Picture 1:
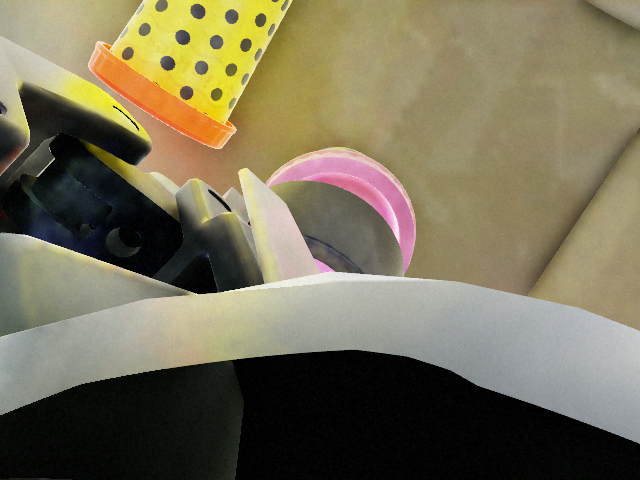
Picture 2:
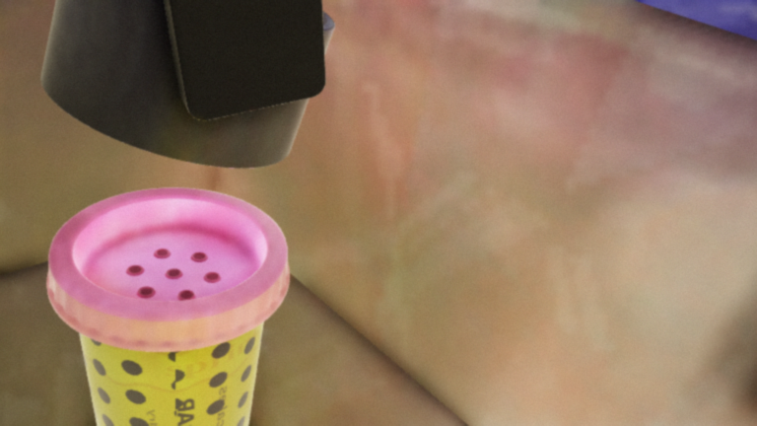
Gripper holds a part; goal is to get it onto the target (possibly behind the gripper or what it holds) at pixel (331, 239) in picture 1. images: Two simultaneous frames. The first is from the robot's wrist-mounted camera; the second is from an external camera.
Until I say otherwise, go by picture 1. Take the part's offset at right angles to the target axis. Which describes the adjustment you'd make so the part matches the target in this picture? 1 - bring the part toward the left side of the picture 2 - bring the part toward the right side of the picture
2

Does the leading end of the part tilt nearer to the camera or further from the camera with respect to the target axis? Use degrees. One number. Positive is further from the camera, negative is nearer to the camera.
-12

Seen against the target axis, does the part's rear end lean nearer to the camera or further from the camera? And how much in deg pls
further, 12°

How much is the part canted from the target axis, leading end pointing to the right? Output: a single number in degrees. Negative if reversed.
9

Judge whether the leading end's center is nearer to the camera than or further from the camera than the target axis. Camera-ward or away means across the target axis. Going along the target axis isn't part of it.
nearer
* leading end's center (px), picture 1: [313, 262]
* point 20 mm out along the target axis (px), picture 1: [328, 261]
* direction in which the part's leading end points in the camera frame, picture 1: [0.24, -0.47, 0.85]
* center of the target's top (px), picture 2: [173, 241]
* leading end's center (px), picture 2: [173, 111]
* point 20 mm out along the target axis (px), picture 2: [172, 159]
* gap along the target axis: 0.033 m
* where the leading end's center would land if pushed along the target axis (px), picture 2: [175, 255]
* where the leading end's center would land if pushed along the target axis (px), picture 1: [321, 225]

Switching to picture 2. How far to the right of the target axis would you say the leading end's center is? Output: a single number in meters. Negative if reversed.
0.000
